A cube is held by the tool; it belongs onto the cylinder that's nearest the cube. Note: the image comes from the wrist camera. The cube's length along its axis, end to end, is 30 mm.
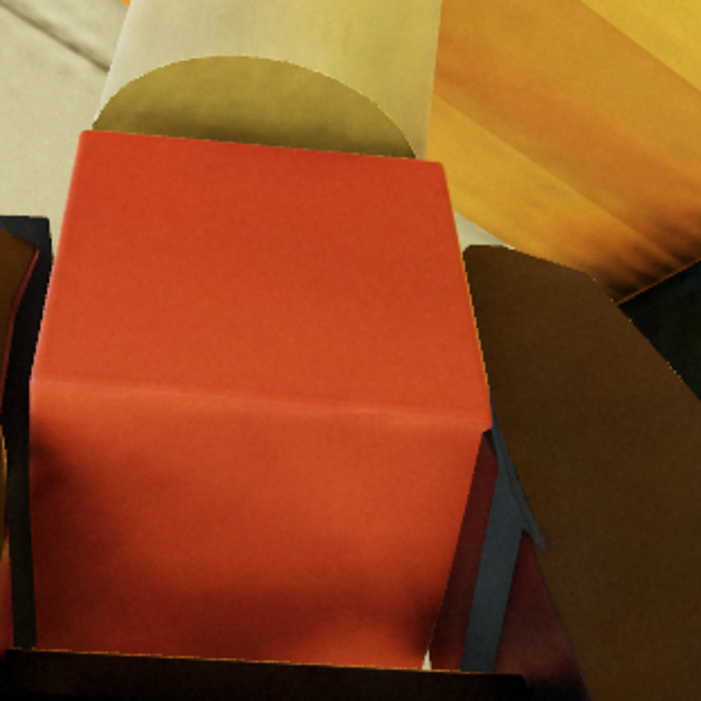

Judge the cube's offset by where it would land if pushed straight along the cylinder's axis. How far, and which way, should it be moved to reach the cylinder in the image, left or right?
1 mm left
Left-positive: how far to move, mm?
1 mm
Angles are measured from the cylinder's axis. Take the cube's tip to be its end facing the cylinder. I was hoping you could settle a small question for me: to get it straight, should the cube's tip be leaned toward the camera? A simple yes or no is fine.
Yes
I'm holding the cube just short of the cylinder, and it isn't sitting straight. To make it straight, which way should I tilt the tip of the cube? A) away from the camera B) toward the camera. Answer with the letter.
B
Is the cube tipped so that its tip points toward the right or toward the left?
Its tip points toward the left.
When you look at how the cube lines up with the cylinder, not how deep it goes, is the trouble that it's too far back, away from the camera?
Yes
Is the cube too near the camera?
No
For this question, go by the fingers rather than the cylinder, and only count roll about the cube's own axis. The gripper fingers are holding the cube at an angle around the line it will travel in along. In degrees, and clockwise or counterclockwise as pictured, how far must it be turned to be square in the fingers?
3 degrees, counterclockwise
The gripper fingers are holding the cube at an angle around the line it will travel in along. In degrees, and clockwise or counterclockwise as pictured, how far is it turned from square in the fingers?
3 degrees, clockwise
